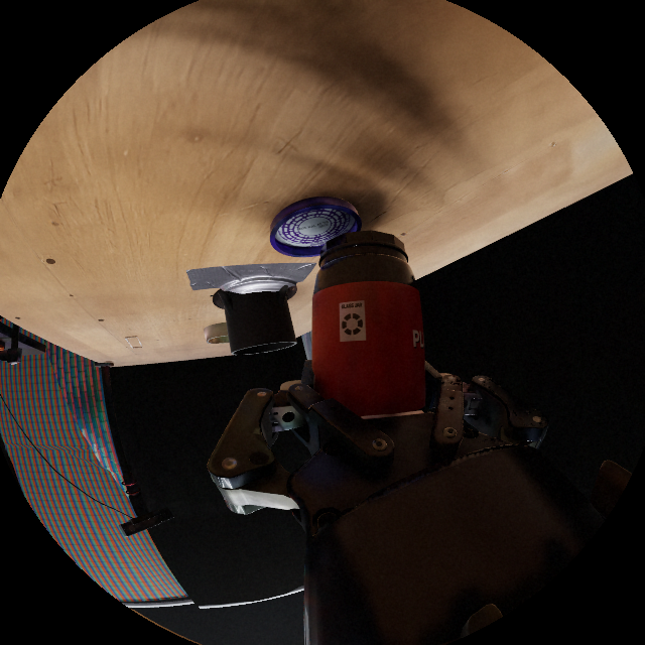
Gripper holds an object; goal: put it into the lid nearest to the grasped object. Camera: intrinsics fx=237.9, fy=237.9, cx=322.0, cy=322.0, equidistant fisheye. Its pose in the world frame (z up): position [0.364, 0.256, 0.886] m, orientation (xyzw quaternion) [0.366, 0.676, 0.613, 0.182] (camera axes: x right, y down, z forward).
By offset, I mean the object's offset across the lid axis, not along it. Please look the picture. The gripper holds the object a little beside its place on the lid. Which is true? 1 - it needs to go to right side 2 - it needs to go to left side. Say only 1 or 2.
2
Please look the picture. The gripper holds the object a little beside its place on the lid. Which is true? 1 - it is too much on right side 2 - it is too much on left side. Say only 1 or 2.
1
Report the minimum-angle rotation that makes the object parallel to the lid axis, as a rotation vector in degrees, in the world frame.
[-7, -8, 0]
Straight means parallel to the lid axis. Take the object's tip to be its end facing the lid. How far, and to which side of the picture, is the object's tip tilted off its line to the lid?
11° to the right
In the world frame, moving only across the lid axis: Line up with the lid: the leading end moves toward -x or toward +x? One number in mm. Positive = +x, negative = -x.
+19.0
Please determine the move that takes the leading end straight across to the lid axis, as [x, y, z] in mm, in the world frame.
[19.0, -22.5, 0.0]
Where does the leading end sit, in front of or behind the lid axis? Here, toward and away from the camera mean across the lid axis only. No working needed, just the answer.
Behind
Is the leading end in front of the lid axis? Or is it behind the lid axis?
Behind
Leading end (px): [362, 251]
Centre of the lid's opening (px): [316, 234]
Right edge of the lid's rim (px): [357, 224]
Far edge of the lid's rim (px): [324, 252]
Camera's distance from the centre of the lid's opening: 17.4 cm
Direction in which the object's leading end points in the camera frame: [-0.01, -0.99, 0.17]
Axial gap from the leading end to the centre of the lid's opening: 18.5 mm
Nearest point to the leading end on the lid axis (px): [321, 257]
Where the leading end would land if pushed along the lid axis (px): [355, 229]
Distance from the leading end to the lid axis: 29.5 mm
